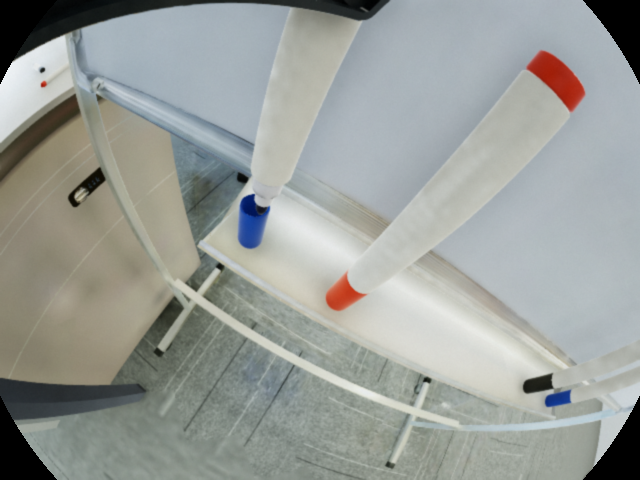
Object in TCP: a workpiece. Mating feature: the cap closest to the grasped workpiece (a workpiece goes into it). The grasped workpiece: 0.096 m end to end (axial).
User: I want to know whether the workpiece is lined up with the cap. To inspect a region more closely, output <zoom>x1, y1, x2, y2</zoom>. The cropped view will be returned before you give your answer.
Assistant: <zoom>200, 130, 340, 270</zoom>
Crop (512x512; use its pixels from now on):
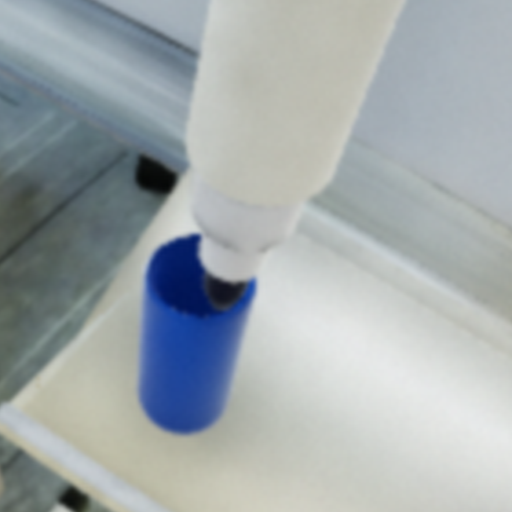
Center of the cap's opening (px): (200, 276)
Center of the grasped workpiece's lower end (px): (220, 304)
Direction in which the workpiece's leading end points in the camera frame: [-0.34, 0.45, 0.83]
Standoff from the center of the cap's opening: 2.0 mm
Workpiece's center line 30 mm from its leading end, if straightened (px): (274, 30)
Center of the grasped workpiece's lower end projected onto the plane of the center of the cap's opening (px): (218, 317)
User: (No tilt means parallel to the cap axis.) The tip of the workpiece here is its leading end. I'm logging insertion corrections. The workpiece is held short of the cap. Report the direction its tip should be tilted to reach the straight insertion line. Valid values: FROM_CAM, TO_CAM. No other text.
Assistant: TO_CAM
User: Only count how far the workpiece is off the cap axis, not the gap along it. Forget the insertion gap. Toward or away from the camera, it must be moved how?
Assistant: Away from the camera
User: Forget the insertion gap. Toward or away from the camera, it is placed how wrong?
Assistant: Too much toward the camera
